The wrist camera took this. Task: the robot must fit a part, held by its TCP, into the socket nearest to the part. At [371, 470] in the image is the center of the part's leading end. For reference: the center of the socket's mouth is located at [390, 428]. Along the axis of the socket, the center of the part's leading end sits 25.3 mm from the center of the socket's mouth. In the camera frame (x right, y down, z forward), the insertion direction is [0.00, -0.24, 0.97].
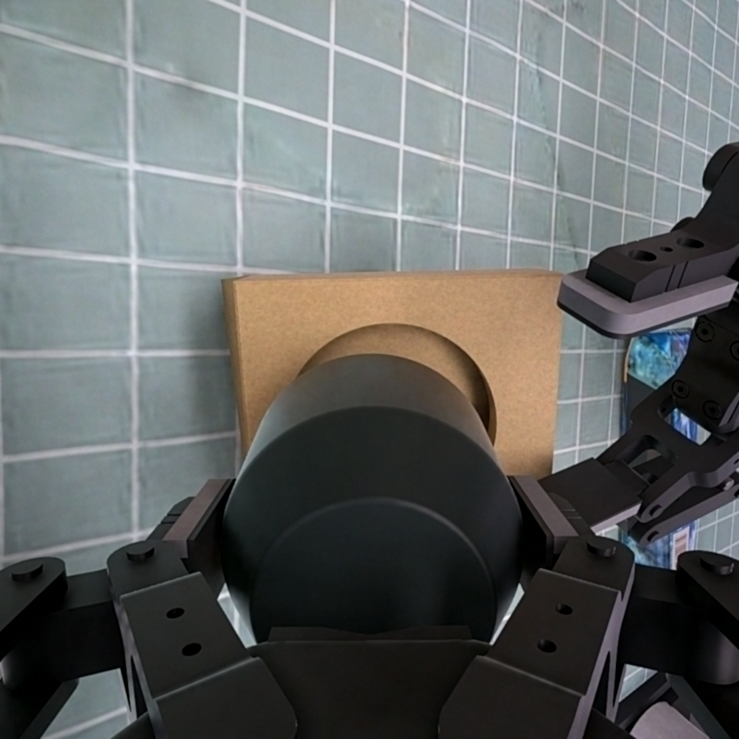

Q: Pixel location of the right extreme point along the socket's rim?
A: [496, 422]
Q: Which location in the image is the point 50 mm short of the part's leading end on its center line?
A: [372, 557]
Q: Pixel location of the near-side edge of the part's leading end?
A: [363, 353]
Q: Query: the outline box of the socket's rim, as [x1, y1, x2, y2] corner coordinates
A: [283, 323, 496, 524]
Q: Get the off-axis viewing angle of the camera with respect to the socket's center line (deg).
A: 20.4°
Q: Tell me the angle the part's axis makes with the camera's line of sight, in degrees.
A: 23.4°
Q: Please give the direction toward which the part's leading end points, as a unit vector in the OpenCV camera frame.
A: [0.00, -0.22, 0.98]
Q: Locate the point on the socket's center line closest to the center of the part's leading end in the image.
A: [393, 456]
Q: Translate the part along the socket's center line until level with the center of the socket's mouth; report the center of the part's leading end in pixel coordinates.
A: [371, 441]
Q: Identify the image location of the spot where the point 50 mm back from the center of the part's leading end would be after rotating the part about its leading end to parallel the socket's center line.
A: [372, 562]
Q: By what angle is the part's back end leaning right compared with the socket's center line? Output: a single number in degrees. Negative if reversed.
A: 0.1
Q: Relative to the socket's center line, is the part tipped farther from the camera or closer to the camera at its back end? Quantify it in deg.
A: Closer, 1.3°
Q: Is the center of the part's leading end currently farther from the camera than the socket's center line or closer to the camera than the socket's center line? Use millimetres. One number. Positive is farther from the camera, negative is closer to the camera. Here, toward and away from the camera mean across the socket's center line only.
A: 4
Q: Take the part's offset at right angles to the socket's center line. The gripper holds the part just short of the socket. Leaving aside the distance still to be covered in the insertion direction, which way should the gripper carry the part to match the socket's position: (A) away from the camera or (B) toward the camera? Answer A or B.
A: B
